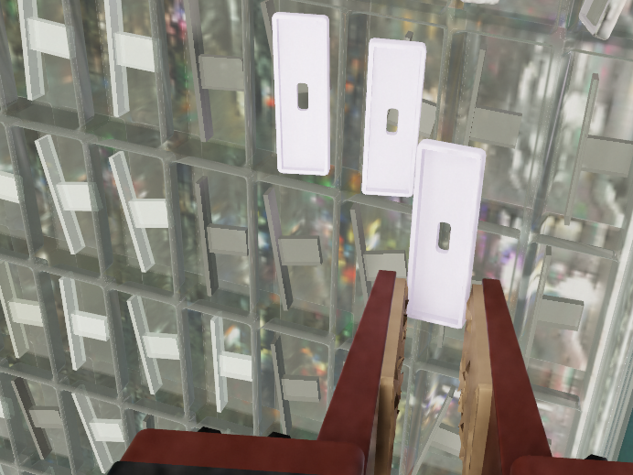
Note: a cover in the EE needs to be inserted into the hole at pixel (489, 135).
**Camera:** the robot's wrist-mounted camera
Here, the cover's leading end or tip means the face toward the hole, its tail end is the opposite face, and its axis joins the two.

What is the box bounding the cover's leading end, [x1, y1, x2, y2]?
[409, 136, 487, 322]
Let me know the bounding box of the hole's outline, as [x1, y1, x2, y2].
[433, 29, 553, 230]
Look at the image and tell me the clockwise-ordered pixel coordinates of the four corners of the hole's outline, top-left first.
(452, 29), (553, 47), (522, 230), (433, 211)
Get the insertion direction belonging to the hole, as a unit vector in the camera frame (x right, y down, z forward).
[0.26, -0.47, 0.84]
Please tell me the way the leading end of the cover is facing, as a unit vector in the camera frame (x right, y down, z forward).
[0.26, -0.44, 0.86]
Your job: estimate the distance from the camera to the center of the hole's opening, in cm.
17.0 cm
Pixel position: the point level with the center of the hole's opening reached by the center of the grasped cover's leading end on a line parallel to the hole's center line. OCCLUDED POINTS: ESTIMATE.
(483, 176)
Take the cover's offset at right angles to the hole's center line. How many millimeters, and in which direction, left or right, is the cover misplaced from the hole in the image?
1 mm, left
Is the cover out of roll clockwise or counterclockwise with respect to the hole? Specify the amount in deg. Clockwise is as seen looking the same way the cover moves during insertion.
Counterclockwise, 1°
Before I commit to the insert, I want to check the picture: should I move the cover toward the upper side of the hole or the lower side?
Move it toward the upper side in the picture.
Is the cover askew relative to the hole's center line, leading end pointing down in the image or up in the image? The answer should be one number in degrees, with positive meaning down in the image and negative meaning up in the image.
+2
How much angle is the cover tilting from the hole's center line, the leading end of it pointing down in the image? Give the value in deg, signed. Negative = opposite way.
+2
